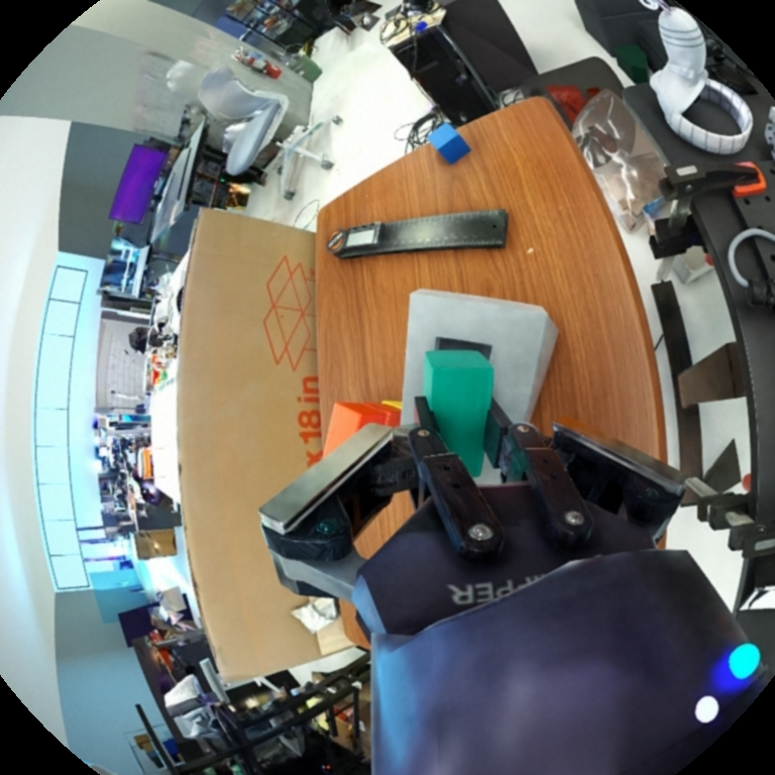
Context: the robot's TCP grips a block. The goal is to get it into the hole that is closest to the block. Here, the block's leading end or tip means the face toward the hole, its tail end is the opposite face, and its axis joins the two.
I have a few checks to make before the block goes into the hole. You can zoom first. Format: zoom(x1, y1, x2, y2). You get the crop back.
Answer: zoom(370, 310, 570, 510)
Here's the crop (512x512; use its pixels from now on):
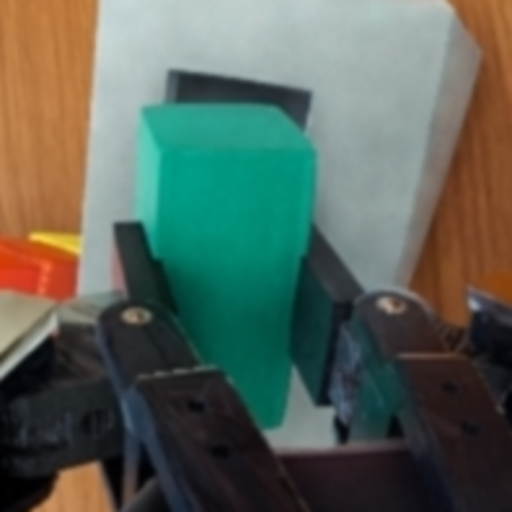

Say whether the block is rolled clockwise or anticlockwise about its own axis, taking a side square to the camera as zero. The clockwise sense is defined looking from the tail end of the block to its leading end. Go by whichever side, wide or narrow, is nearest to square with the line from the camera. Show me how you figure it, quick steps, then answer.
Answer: Across its leading end, its midline runs from (132, 240) to (264, 237)
Square to the camera, that would run from (137, 265) to (261, 212)
So it's rolled about 24° clockwise
Answer: Clockwise

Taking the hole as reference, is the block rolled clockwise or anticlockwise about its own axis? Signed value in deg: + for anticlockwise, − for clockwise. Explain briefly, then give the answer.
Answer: Across its leading end, its midline runs from (132, 240) to (264, 237)
Matched to the hole, that would run from (132, 235) to (264, 241)
So it's rolled about 4° anticlockwise
Answer: 4

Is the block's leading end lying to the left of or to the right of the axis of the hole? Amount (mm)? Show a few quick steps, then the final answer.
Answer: Leading end at (199, 238), hole at (220, 213)
Gap along the axis ≈ 12.2 mm
Pushed straight in, it lands at (207, 215)
Its miss has a component of 11.5 px to the left
Scale that way ≈ 4.43 px/mm
Offset = 11.5 / 4.43 = 2.6 mm
Answer: 2.6 mm left

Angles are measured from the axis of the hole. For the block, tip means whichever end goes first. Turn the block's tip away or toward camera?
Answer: toward

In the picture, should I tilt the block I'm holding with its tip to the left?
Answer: No

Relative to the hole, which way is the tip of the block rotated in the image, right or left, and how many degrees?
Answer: Left, 18 degrees

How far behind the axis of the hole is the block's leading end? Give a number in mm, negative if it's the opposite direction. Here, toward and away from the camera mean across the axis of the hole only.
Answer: 1.6

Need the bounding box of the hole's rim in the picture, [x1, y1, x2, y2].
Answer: [137, 67, 314, 344]

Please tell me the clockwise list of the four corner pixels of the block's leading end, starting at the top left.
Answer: (136, 103), (276, 103), (252, 355), (128, 359)

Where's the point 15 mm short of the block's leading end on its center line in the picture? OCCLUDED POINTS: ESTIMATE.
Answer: (212, 270)

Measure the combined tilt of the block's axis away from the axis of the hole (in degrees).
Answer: 19
